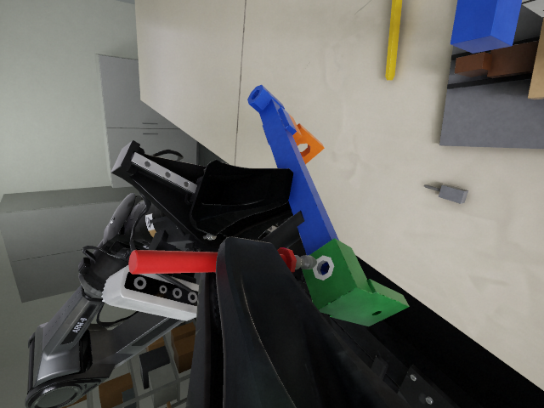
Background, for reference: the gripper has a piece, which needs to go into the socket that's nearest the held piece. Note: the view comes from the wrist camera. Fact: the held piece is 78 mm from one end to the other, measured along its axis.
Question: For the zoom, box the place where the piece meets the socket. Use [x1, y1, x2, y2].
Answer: [250, 210, 350, 310]
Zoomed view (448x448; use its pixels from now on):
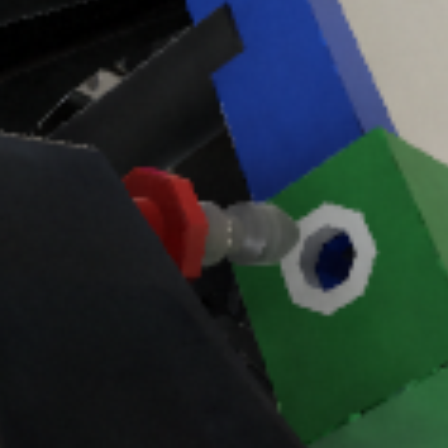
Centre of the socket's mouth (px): [327, 258]
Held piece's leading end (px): [289, 234]
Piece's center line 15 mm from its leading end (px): [188, 233]
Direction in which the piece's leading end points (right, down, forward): [0.72, 0.14, 0.68]
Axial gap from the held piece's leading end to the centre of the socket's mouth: 7 mm
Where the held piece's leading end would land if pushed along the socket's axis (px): [328, 251]
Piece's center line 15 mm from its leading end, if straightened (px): [197, 193]

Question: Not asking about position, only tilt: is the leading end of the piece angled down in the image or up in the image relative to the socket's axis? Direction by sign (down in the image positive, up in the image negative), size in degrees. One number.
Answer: -15

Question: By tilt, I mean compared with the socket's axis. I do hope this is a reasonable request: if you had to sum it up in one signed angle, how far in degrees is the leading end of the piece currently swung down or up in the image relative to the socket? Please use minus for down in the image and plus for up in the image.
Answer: +15°
